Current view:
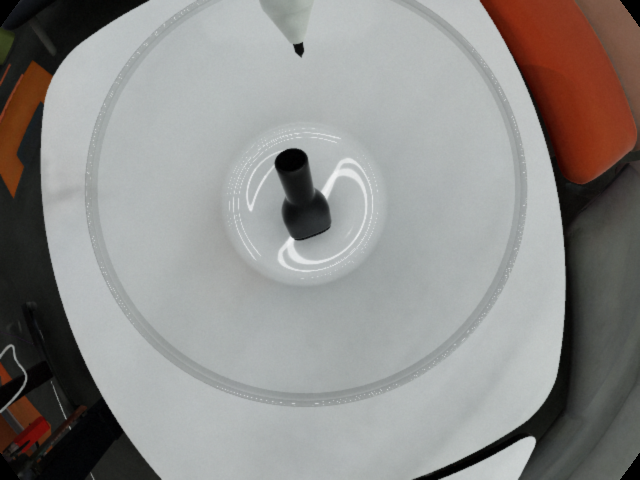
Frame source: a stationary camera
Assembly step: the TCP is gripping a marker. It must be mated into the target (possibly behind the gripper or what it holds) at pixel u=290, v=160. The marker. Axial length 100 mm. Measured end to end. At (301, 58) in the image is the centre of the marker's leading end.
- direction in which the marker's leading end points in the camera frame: [0.10, 0.15, 0.98]
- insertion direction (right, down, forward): [0.10, 0.40, 0.91]
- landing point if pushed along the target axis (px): (319, 162)
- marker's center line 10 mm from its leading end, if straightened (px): (293, 13)

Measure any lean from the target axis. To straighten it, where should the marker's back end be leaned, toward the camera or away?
It should be leaned away from the camera.

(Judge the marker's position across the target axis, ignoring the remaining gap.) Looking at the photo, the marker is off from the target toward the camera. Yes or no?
Yes

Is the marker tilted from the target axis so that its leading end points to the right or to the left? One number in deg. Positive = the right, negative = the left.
3
